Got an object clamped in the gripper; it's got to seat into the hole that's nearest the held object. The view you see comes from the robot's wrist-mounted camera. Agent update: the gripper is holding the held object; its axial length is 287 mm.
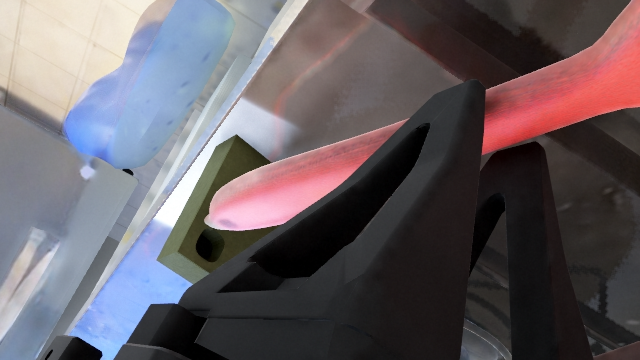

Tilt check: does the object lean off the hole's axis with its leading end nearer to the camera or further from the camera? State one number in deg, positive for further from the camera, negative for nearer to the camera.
7

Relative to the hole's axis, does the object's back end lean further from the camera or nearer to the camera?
Nearer

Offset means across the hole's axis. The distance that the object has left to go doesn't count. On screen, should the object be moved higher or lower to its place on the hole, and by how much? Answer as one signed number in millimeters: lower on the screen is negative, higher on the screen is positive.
-10.3 mm

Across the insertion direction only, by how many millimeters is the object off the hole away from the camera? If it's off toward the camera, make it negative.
-2.5 mm

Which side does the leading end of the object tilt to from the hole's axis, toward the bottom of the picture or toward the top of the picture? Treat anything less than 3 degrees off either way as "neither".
neither

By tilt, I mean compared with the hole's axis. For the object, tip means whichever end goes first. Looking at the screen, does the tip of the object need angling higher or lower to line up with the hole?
Lower
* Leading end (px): (209, 220)
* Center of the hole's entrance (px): (210, 245)
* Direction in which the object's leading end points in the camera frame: [-0.58, 0.21, 0.79]
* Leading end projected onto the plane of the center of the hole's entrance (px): (197, 225)
